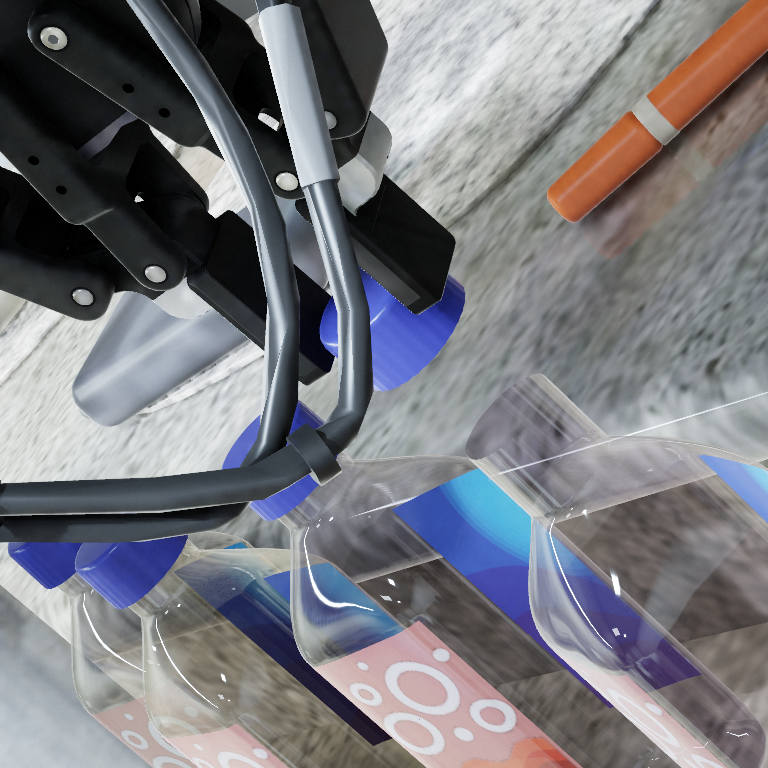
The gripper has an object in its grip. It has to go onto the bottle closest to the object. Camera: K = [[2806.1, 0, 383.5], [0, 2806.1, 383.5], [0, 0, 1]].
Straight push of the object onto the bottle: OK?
No. Tilt the object's back end 3 degrees up in the image and 6 degrees farther from the camera, pivoting on its leading end. Shift the object 0.7 mm up in the image. Then guide it straight on.
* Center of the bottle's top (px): (506, 416)
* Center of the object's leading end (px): (416, 335)
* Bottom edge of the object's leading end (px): (371, 387)
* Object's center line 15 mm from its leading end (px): (368, 295)
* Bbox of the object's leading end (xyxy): [367, 280, 465, 391]
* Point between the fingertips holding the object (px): (381, 316)
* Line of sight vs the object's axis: 66 degrees
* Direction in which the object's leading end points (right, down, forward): [0.71, 0.58, 0.40]
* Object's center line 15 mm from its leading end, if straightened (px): (369, 291)
